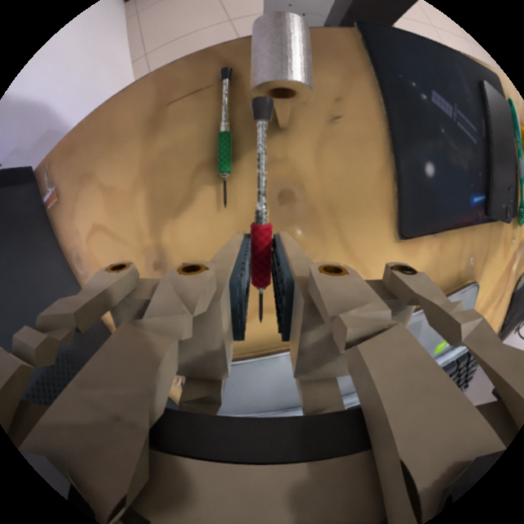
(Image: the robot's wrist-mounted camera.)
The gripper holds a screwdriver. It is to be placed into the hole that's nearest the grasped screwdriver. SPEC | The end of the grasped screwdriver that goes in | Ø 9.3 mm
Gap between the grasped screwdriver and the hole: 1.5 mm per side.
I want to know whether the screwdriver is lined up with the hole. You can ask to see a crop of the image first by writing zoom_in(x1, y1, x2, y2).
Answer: zoom_in(200, 50, 330, 180)
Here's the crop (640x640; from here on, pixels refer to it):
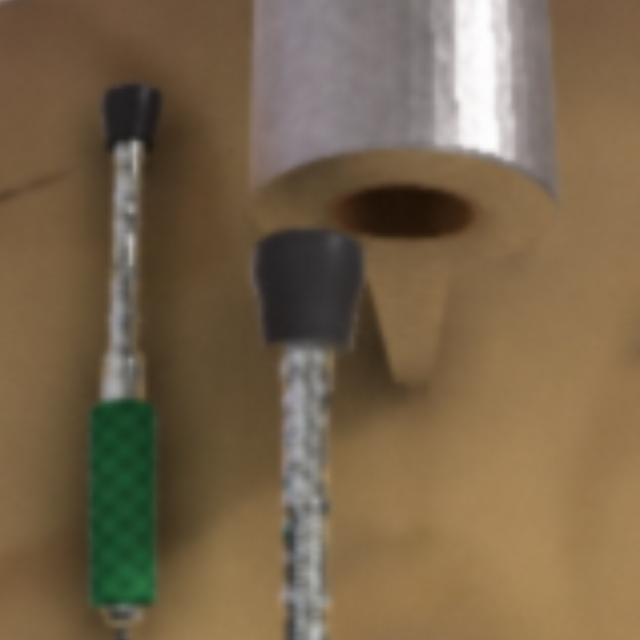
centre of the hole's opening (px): (404, 214)
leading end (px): (308, 242)
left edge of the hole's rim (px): (334, 212)
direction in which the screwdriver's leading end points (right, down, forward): [0.01, -0.91, -0.41]
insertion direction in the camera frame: [0.01, -0.94, -0.35]
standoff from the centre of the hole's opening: 5.6 mm
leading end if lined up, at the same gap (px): (404, 266)
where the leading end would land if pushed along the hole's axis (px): (309, 187)
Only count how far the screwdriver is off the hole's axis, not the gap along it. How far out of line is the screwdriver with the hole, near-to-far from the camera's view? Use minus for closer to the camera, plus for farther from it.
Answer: -5.6 mm
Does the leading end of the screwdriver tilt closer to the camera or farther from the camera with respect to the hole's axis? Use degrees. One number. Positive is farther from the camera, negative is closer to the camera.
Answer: -4
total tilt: 4°
